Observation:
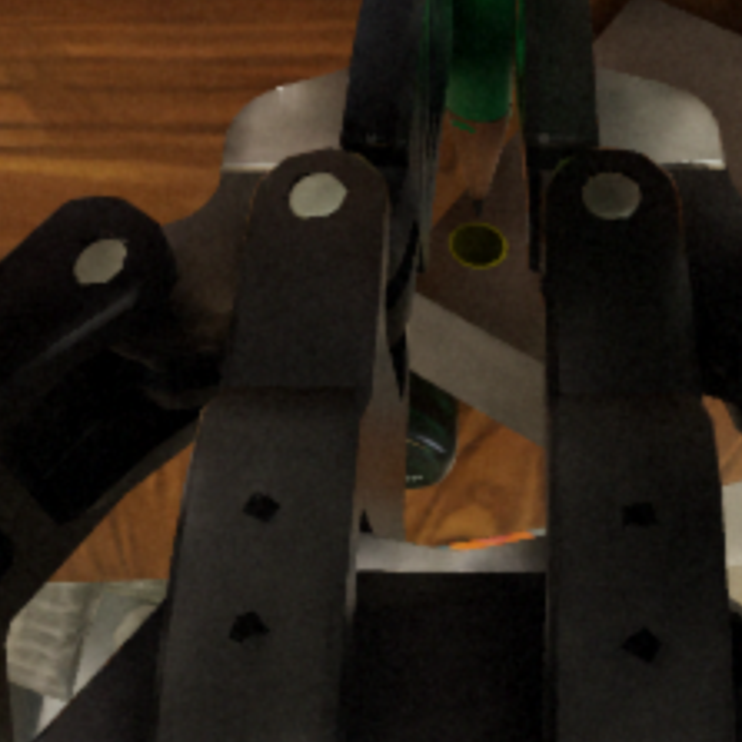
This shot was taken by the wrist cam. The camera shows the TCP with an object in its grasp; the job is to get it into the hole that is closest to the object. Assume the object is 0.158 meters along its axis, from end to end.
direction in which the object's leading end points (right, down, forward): [-0.01, 0.68, 0.73]
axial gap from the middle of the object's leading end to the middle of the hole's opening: 2.1 mm

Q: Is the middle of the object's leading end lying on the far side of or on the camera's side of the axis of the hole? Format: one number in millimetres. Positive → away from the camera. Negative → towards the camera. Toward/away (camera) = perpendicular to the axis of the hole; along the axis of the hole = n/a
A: +3.6

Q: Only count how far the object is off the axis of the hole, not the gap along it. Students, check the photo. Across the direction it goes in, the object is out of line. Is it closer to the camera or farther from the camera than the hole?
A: Farther
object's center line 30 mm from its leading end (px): [479, 68]
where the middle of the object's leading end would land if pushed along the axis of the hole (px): [478, 225]

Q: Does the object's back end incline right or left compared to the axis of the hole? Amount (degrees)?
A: 0°
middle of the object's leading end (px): [478, 216]
